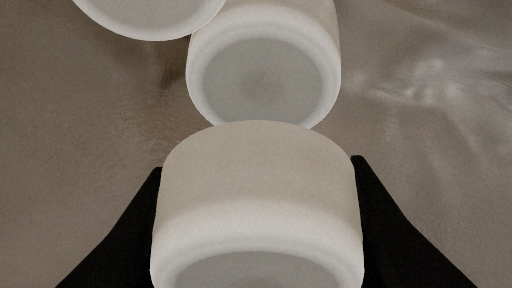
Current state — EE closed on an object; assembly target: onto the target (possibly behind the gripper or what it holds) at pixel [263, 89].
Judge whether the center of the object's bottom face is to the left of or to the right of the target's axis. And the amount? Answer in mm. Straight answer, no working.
Left, 0.2 mm
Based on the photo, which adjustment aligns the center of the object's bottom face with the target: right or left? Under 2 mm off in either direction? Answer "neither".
neither
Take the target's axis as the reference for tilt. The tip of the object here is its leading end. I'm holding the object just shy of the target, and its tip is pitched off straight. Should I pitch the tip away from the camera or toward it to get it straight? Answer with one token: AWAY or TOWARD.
AWAY
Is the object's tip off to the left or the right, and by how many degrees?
The left, 2°
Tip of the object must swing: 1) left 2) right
2
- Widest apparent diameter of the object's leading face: 193 px
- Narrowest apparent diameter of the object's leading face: 114 px
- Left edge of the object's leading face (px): x=161, y=181
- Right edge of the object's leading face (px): x=354, y=187
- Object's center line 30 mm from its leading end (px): x=256, y=284
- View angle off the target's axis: 38°
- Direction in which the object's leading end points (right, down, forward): [0.01, -0.77, 0.64]
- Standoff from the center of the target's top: 42.3 mm
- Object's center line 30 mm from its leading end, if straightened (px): x=253, y=277
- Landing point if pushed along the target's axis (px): x=262, y=89
